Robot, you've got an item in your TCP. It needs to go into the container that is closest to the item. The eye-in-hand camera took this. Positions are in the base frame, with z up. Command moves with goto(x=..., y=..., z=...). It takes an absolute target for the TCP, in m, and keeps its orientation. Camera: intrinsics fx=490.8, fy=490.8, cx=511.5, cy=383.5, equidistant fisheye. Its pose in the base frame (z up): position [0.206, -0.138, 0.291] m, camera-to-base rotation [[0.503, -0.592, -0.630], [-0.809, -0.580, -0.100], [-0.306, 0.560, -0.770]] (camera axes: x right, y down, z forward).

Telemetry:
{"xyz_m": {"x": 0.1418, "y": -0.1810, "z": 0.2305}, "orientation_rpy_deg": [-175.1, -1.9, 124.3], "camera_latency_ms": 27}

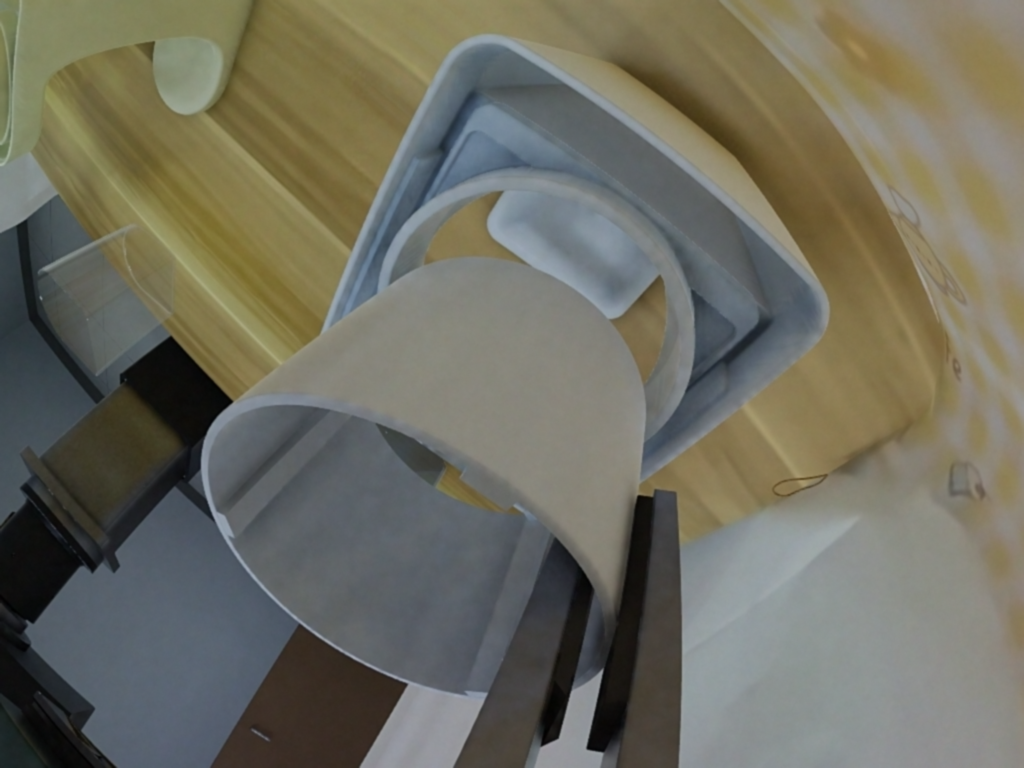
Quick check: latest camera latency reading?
27 ms

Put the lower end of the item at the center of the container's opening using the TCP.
goto(x=0.1634, y=-0.1783, z=0.2253)
